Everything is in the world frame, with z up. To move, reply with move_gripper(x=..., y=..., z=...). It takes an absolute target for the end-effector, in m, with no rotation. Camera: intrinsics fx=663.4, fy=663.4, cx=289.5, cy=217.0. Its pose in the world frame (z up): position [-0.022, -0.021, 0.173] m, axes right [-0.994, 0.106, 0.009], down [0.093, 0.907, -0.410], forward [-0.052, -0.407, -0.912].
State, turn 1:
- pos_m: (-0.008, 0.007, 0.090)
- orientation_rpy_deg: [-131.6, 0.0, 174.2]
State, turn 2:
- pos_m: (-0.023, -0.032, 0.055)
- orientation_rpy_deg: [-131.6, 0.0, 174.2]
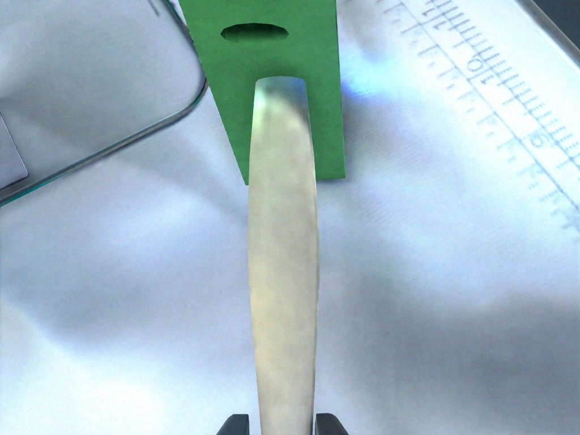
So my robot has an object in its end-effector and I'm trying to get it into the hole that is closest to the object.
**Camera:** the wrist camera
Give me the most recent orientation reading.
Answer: [-131.6, 0.0, 174.2]
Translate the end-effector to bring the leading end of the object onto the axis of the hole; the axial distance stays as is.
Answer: move_gripper(x=-0.018, y=-0.032, z=0.060)
